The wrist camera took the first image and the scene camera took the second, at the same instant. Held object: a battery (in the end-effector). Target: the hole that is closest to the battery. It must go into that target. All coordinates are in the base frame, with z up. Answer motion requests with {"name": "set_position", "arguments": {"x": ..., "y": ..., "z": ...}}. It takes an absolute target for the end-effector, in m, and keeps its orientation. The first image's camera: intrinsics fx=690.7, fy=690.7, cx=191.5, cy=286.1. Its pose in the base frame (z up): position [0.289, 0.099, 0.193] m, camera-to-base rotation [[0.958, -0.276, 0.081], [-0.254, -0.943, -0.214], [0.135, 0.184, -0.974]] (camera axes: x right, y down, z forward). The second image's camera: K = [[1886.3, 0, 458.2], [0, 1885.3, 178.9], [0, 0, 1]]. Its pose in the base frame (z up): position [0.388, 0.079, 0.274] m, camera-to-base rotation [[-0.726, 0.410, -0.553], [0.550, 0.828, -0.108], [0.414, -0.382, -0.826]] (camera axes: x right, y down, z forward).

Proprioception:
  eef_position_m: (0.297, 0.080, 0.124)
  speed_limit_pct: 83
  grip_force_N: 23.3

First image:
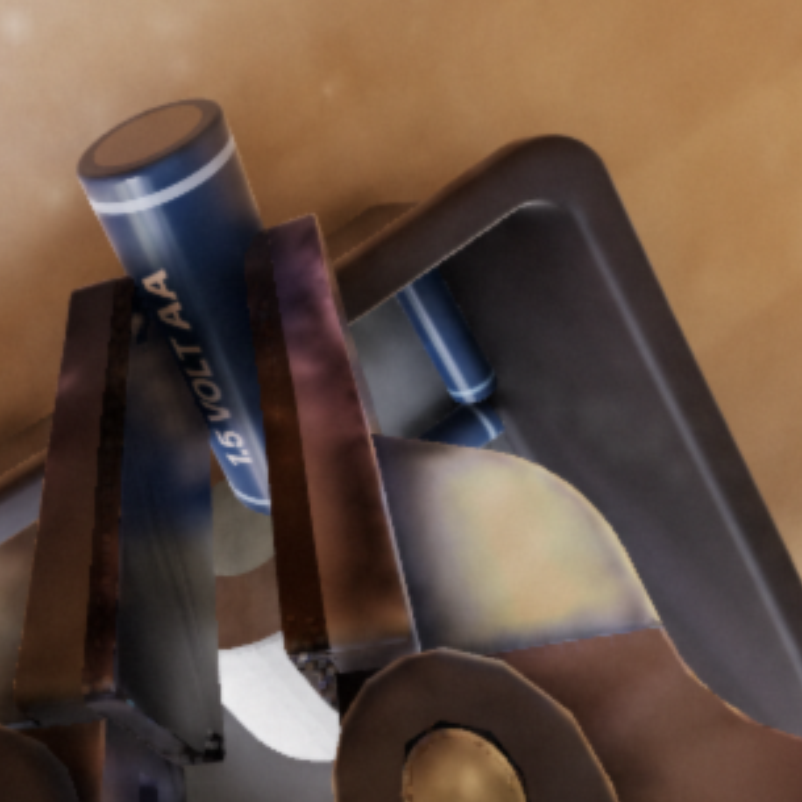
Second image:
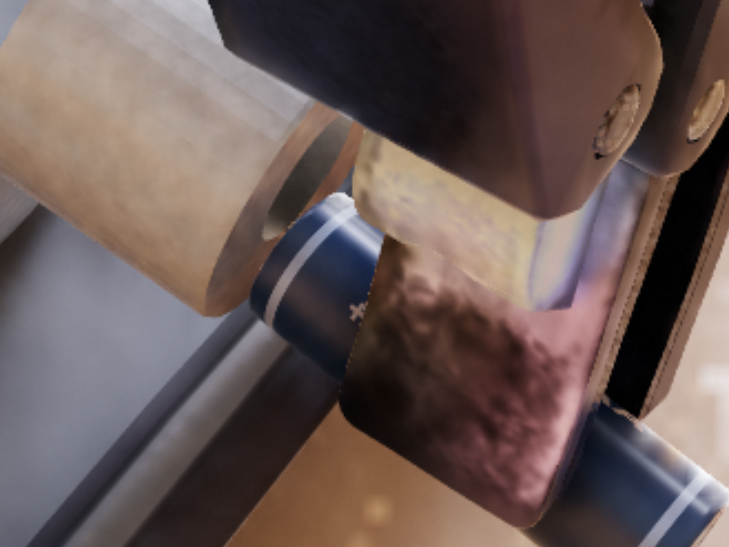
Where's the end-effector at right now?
(0.297, 0.080, 0.124)
